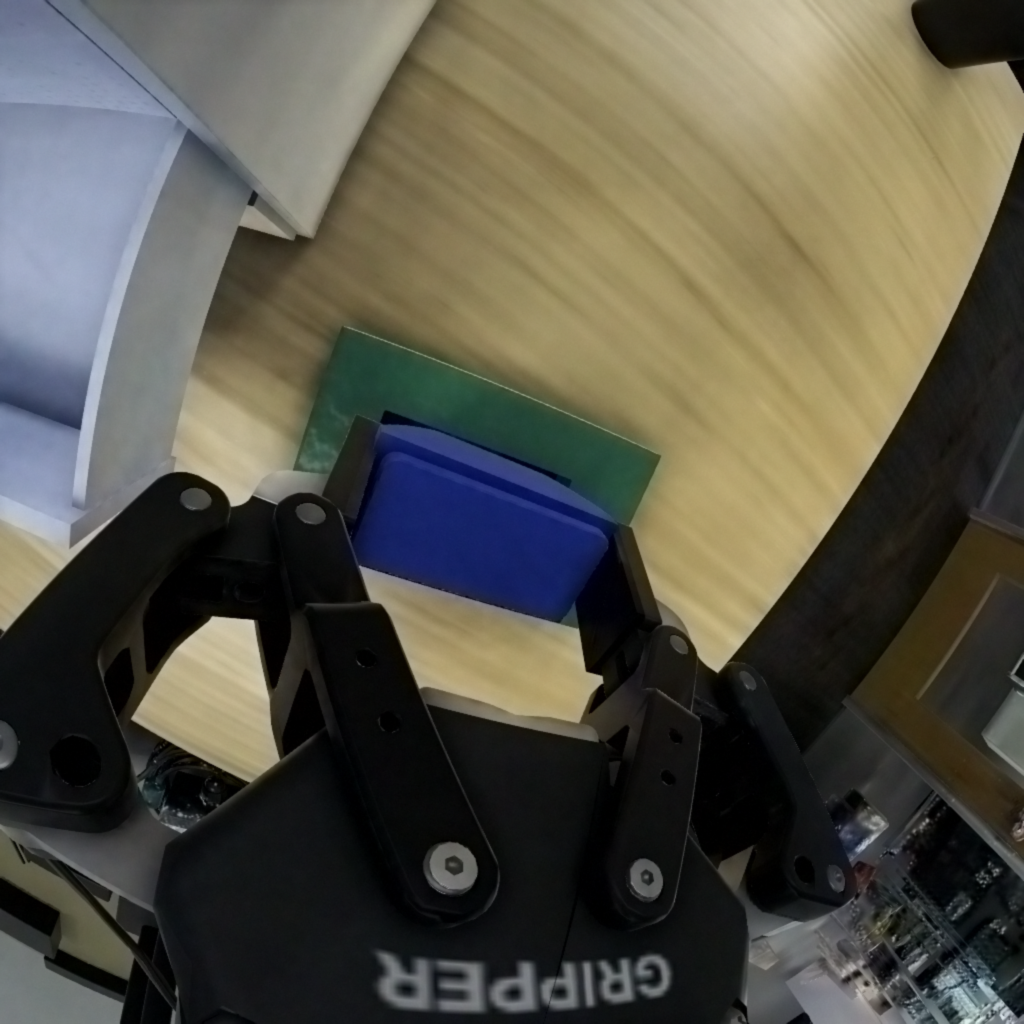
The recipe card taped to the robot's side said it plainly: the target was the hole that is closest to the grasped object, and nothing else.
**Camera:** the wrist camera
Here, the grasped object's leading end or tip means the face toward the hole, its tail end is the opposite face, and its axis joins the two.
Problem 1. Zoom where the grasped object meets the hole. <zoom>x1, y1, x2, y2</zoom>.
<zoom>260, 250, 630, 620</zoom>
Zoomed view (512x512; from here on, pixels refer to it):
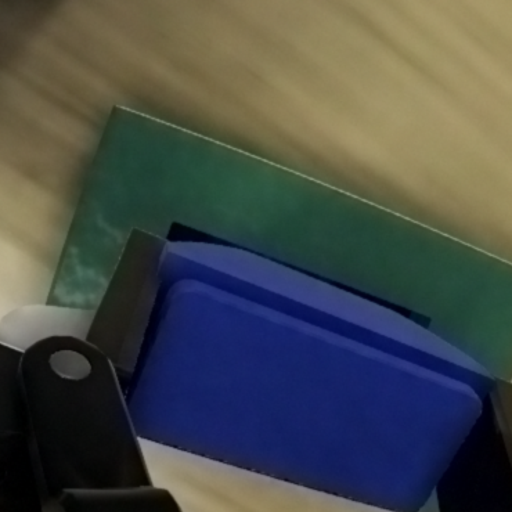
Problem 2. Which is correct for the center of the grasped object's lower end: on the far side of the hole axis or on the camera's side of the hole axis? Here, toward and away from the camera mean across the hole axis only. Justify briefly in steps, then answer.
Leading end at [287, 354], hole at [281, 336]
Gap along the axis ≈ 25.7 mm
Pushed straight in, it lands at [274, 319]
Its miss has a component of 18.0 px towards the camera
Scale that way ≈ 4.18 px/mm
Offset = 18.0 / 4.18 = 4.3 mm
=> camera's side
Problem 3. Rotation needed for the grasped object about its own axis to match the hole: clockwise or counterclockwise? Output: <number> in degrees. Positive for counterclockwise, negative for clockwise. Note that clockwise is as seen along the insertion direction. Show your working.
Across its leading end, its midline runs from [253, 421] to [323, 282]
Matched to the hole, that would run from [257, 422] to [320, 280]
So it's rolled about 3° clockwise
=> 3
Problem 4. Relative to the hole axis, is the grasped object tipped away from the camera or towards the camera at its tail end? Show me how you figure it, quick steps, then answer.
Leading end at [287, 354]
20 mm back along its center line: [307, 403]
If it were straight, that would be at [301, 390]
The difference has a component of 15.3 px away from the camera
At about 5.43 px/mm, that's 15.3 / 5.43 = 2.8 mm
Its tail end leans asin(2.8 / 20) = 8° that way, so its leading end points towards the camera
=> away
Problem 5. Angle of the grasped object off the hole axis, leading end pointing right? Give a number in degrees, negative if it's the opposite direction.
-1
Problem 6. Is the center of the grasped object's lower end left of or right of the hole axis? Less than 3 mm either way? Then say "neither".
neither
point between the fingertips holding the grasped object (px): [309, 334]
